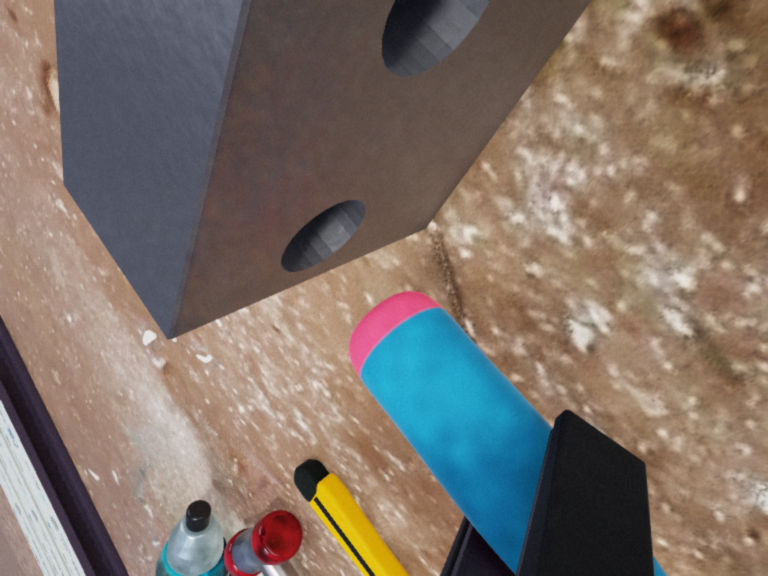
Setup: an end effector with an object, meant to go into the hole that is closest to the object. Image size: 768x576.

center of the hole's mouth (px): [324, 237]
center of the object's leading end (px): [383, 321]
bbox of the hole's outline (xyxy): [280, 199, 365, 272]
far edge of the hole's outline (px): [335, 251]
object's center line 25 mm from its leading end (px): [436, 384]
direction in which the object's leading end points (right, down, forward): [-0.58, -0.67, 0.46]
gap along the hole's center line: 32.5 mm
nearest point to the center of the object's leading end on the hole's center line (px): [389, 316]
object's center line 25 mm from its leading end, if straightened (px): [437, 387]
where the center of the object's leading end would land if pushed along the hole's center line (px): [319, 242]
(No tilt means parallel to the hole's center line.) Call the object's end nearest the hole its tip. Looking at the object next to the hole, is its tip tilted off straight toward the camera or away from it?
Its tip is tilted off away from the camera.
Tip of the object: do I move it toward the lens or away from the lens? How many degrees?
Toward the lens, 14°
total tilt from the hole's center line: 14 degrees
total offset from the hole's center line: 2.3 mm
